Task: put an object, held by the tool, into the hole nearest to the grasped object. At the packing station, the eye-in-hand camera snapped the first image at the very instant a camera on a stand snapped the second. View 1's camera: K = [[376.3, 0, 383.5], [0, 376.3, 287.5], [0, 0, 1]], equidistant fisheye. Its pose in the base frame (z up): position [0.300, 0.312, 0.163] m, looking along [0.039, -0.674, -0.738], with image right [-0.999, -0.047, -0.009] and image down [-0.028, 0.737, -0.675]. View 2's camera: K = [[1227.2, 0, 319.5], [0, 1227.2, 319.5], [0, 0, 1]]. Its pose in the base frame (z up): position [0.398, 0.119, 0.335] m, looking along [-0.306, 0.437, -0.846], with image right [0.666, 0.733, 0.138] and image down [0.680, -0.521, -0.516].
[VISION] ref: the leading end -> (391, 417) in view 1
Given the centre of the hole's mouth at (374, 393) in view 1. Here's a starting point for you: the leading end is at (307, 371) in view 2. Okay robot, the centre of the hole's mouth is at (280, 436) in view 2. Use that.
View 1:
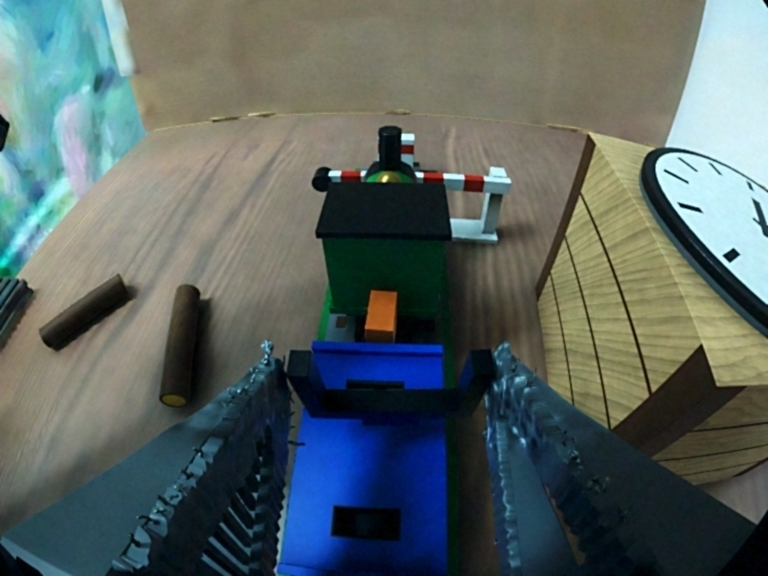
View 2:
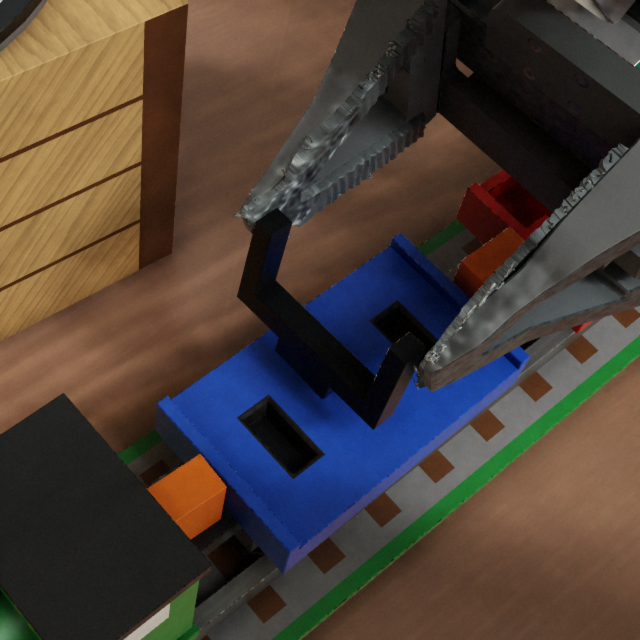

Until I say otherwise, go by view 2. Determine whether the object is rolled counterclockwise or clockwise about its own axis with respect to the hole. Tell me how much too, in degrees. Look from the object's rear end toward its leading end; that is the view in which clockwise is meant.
counterclockwise, 2°

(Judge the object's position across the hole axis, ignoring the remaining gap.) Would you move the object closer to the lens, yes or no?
Yes
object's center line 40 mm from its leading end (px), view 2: (337, 290)

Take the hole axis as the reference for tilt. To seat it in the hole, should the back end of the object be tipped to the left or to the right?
left
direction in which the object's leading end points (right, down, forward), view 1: [0.02, 0.62, 0.79]
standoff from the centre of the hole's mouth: 1.1 cm
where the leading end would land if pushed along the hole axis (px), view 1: (391, 427)
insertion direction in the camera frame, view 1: [0.01, 0.68, 0.74]
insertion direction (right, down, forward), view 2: [-0.14, 0.52, 0.85]
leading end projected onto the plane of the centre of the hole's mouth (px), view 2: (302, 389)

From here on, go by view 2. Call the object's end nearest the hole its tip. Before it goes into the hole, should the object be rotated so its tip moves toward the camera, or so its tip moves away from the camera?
It should be rotated so its tip moves away from the camera.

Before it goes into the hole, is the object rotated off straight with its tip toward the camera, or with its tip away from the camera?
It's rotated with its tip toward the camera.
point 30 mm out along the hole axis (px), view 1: (371, 353)
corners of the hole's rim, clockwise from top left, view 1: (348, 381), (401, 383), (401, 405), (346, 403)
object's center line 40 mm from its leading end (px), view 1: (390, 368)
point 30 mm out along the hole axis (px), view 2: (293, 385)

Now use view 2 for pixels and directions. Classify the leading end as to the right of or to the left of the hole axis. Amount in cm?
right, 0.3 cm

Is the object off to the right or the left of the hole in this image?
The right

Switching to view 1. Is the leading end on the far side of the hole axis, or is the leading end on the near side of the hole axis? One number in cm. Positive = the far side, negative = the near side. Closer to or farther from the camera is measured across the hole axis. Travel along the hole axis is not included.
-1.5

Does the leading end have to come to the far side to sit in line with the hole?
yes
